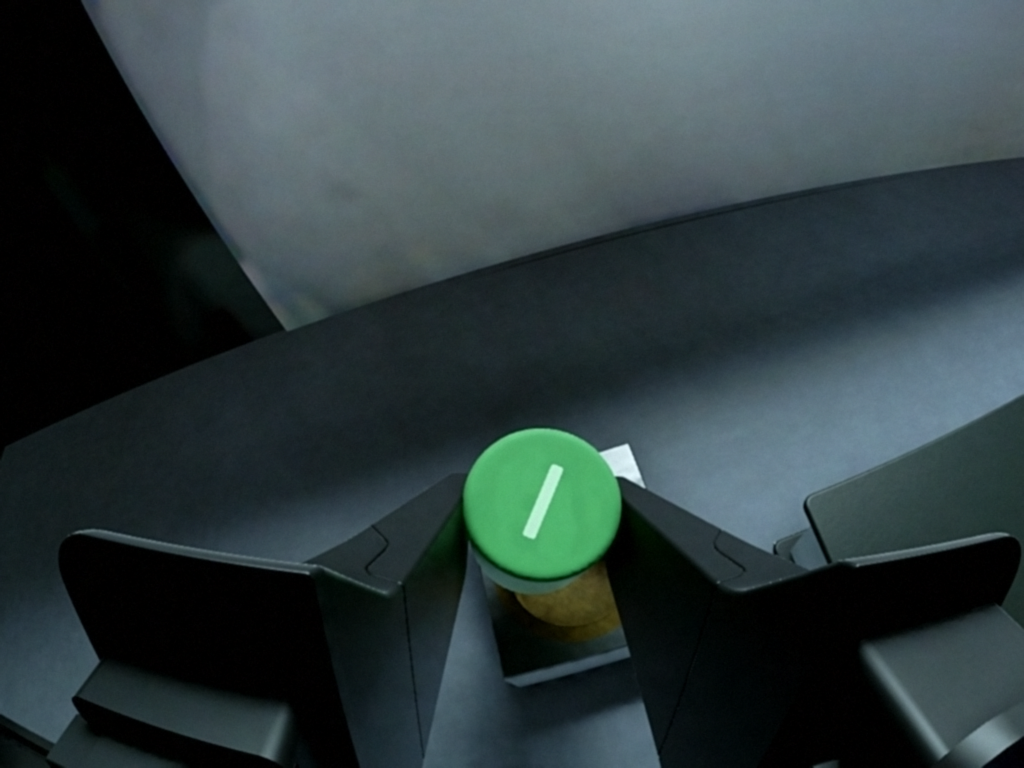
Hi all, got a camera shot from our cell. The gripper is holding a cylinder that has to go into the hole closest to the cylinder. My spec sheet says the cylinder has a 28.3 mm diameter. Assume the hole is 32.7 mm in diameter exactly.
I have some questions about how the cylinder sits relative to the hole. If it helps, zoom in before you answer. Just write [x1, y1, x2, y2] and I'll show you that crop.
[420, 470, 690, 740]
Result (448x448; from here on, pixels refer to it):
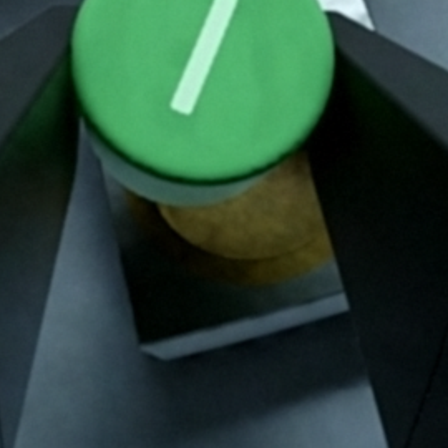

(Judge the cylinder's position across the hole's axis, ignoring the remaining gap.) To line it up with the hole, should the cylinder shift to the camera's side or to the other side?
the camera's side

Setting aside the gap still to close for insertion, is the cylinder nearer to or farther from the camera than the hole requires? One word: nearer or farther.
farther

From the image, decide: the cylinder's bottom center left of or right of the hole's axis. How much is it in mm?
left, 6 mm

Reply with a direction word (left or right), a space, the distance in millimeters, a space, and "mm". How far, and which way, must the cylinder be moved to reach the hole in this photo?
right 6 mm

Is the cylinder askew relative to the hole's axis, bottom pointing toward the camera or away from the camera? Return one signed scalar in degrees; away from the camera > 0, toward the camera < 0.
14

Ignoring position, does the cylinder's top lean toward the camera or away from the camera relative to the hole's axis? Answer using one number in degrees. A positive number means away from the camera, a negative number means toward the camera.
-14

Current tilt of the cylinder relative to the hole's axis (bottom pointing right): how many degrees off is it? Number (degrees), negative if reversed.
-9

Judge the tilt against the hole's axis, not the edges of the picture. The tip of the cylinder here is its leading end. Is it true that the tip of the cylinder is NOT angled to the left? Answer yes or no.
no
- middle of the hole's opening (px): (252, 155)
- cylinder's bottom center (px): (187, 103)
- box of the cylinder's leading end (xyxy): [83, 5, 290, 206]
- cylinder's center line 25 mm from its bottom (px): (202, 59)
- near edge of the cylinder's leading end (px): (220, 202)
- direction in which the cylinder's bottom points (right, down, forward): [-0.03, 0.46, 0.89]
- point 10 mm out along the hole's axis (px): (245, 134)
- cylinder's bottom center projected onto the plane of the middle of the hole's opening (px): (207, 147)
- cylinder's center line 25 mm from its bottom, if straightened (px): (151, 23)
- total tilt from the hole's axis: 16°
